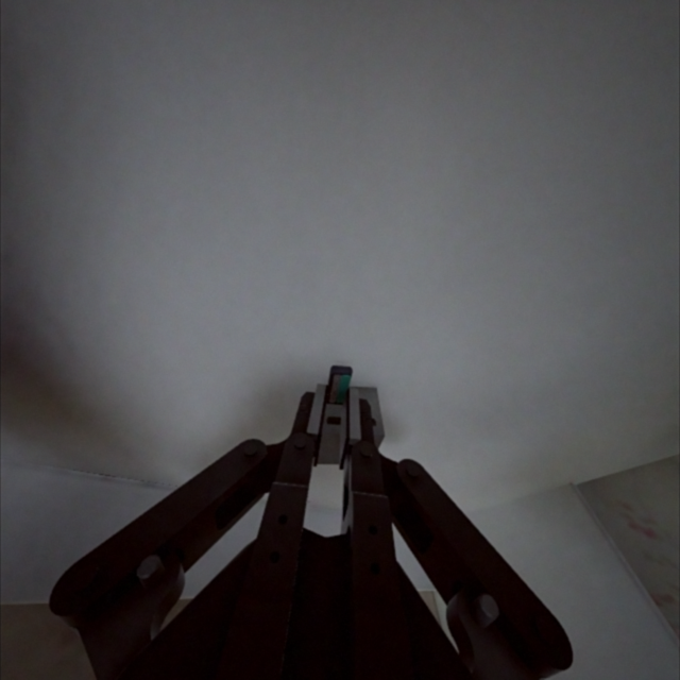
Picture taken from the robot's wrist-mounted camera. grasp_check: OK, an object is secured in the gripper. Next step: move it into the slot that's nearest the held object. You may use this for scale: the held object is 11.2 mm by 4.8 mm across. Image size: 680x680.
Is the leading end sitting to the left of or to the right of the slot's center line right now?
Left
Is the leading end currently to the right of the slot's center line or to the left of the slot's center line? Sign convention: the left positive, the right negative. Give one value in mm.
3.0
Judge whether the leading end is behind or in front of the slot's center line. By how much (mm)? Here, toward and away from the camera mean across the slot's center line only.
Behind, 0.5 mm
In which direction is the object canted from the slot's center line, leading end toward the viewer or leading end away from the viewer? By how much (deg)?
Away, 11 degrees
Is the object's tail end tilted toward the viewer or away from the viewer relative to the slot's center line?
Toward
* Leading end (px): x=334, y=400
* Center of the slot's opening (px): x=335, y=420
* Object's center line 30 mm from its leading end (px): x=339, y=377
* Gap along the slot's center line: 21.2 mm
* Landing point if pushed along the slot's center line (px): x=331, y=419
